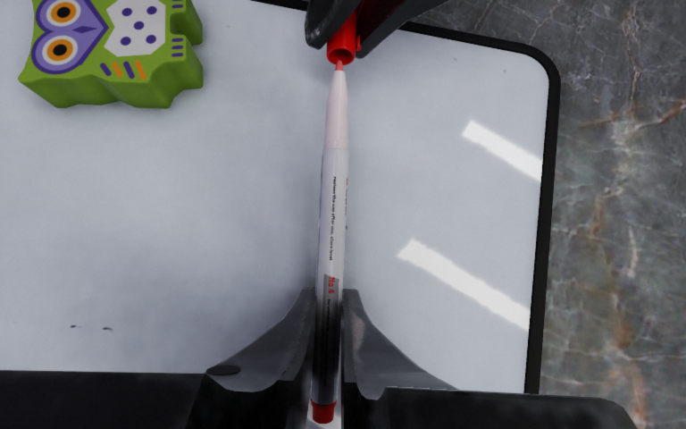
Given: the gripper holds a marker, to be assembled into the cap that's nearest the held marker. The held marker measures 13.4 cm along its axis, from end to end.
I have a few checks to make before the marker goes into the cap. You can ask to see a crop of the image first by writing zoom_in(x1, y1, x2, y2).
zoom_in(310, 40, 420, 150)
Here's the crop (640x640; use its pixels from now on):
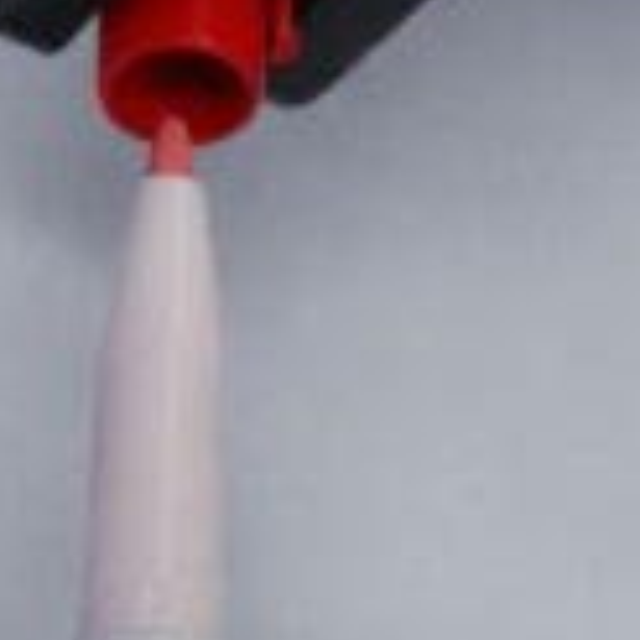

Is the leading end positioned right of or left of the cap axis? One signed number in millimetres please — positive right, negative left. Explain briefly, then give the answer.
Leading end at [173, 119], cap at [179, 96]
Gap along the axis ≈ 1.6 mm
Pushed straight in, it lands at [174, 96]
Its miss has a component of 5.1 px left
Scale that way ≈ 15.87 px/mm
Offset = 5.1 / 15.87 = 0.3 mm
=> -0.3

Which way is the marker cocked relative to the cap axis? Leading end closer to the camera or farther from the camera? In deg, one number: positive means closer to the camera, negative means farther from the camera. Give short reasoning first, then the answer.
If it were straight, the marker would be seen about 54° from end-on
It's seen about 69° from end-on
Its back end leans 69 - 54 = 15° farther from the camera, so its leading end points closer to the camera
=> 15

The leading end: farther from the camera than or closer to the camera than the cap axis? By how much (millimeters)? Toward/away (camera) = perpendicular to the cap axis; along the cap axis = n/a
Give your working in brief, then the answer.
Leading end at [173, 119], cap at [179, 96]
Gap along the axis ≈ 1.6 mm
Pushed straight in, it lands at [174, 96]
Its miss has a component of 0.8 px farther from the camera
Scale that way ≈ 10.36 px/mm
Offset = 0.8 / 10.36 = 0.1 mm
=> Farther, 0.1 mm

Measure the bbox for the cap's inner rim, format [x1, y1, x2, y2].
[109, 49, 249, 140]

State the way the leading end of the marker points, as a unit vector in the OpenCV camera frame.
[0.05, -1.00, -0.03]

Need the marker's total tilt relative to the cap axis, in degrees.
15°
